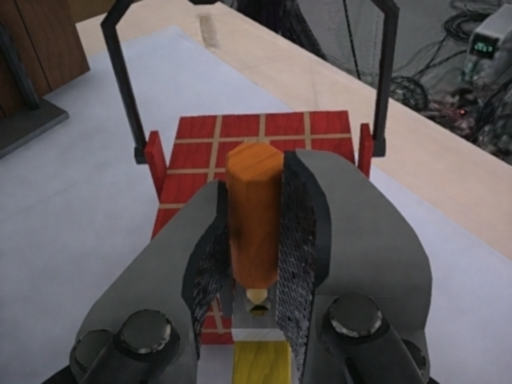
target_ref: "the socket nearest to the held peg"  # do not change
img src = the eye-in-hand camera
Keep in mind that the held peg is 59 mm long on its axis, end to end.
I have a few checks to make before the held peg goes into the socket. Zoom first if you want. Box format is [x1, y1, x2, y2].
[190, 230, 320, 360]
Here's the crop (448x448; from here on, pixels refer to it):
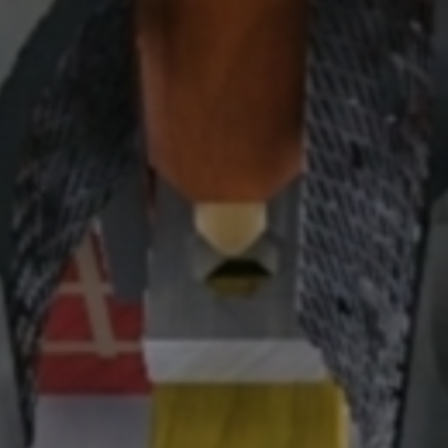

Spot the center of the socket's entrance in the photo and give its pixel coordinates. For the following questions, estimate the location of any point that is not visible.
(235, 256)

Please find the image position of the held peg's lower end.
(231, 239)

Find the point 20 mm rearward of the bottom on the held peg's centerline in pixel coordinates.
(229, 107)

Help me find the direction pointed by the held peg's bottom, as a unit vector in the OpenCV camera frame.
[0.01, 0.68, 0.73]

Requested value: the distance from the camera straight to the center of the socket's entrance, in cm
16.9 cm

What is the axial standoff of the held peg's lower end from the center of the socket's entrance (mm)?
7

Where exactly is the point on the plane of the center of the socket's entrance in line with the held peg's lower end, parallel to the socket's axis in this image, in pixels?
(236, 282)

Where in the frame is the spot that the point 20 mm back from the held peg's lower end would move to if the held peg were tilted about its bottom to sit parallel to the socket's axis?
(213, 97)

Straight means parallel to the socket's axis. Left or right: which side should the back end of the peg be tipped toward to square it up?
Left

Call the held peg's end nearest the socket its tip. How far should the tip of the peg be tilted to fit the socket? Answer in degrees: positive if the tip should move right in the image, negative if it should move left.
+3°

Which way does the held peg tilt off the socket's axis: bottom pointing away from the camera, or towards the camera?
away

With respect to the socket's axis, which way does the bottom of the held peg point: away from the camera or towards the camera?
away

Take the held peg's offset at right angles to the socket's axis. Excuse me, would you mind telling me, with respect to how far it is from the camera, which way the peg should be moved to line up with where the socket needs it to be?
Farther from the camera
